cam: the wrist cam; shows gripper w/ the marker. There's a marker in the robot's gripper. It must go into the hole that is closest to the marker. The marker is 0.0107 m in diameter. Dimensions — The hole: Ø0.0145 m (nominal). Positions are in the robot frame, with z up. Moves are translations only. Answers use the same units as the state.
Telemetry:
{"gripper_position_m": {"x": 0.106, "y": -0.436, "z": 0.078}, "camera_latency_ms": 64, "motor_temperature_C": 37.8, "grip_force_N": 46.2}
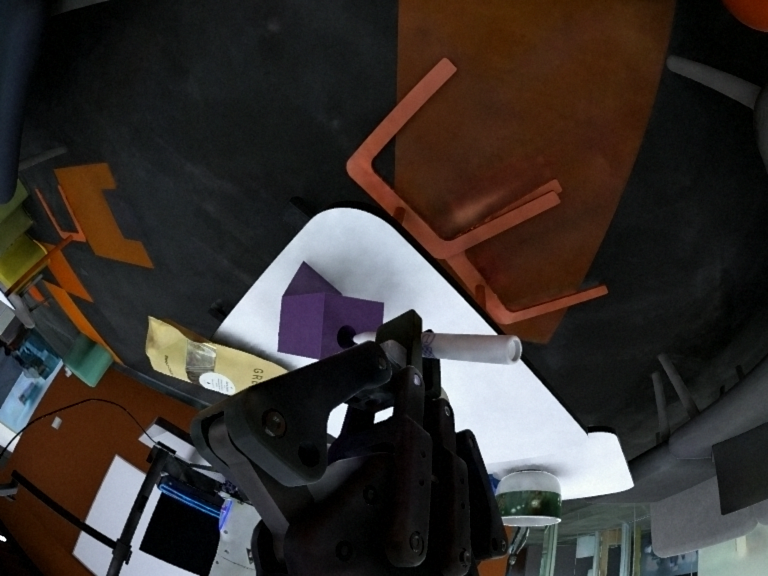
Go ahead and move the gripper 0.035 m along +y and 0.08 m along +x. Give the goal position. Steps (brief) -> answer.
Now at {"x": 0.106, "y": -0.436, "z": 0.078}
Move by {"x": 0.080, "y": 0.035, "z": 0.000}
x: 0.106 + 0.080 = 0.186
y: -0.436 + 0.035 = -0.401
z: 0.078 + 0.000 = 0.078
So: {"x": 0.186, "y": -0.401, "z": 0.078}
